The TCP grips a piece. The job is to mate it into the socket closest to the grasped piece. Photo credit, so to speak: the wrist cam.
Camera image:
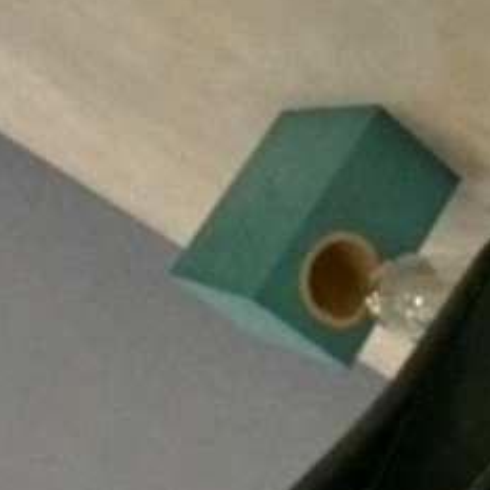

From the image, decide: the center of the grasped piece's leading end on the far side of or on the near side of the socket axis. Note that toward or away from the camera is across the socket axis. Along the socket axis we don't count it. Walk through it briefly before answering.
Leading end at (391, 294), socket at (341, 280)
Gap along the axis ≈ 28.9 mm
Pushed straight in, it lands at (314, 276)
Its miss has a component of 26.9 px to the near side
Scale that way ≈ 4.23 px/mm
Offset = 26.9 / 4.23 = 6.4 mm
Answer: Near side

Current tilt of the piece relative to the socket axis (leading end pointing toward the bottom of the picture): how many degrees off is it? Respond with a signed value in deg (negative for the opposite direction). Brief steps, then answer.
Leading end at (391, 294)
10 mm back along its center line: (425, 297)
If it were straight, that would be at (423, 301)
The difference has a component of 4.8 px toward the top of the picture
At about 5.98 px/mm, that's 4.8 / 5.98 = 0.8 mm
Its tail end leans asin(0.8 / 10) = 5° that way, so its leading end points toward the bottom of the picture
Answer: 5
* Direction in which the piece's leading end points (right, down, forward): [-0.61, 0.10, 0.79]
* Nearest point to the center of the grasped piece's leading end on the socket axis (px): (420, 298)
